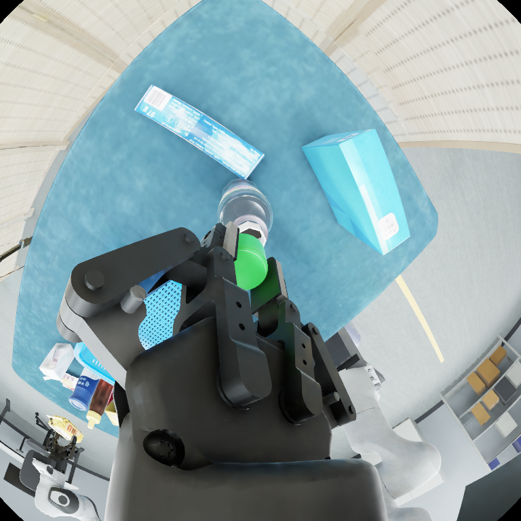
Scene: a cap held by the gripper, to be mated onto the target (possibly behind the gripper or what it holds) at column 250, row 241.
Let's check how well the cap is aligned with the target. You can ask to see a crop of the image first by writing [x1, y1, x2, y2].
[190, 200, 290, 300]
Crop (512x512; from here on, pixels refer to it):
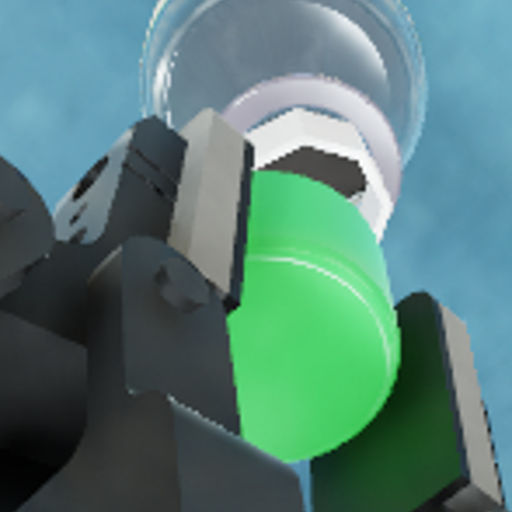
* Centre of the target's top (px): (310, 214)
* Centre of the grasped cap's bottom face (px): (264, 282)
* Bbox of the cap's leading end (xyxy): [143, 171, 384, 382]
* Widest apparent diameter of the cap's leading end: 241 px
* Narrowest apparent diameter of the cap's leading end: 210 px
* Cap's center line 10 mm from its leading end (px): (265, 323)
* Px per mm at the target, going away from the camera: 6.1
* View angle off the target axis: 20.0°
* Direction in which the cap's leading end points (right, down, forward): [-0.08, -0.51, 0.86]
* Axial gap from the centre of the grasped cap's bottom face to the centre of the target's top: 34.7 mm
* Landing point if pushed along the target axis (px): (255, 194)
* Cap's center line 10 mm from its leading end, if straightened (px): (267, 314)

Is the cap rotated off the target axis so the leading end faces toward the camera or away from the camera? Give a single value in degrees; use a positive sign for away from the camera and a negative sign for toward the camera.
-6.4

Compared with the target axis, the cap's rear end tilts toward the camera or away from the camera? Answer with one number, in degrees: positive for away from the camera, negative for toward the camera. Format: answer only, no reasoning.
6.4

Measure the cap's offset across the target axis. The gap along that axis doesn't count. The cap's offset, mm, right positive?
-7.7 mm

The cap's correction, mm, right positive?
7.7 mm

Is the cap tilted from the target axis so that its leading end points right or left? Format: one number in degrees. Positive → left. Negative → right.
-2.3

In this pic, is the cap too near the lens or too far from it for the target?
Too near
